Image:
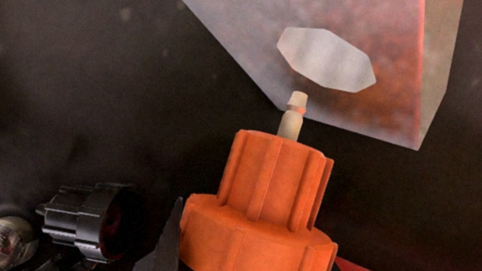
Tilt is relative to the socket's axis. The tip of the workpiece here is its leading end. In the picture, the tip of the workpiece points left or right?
left

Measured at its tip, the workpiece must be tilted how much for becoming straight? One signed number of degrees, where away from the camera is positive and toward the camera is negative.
+4.1°

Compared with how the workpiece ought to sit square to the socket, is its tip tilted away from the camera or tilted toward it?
Toward it

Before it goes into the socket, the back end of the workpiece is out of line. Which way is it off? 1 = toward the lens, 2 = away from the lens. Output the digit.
2

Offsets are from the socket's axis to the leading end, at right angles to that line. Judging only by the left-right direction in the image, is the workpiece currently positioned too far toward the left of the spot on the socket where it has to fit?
Yes

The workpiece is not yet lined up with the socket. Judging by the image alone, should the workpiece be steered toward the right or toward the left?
Toward the right

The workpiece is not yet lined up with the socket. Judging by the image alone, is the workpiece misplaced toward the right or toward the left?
Toward the left
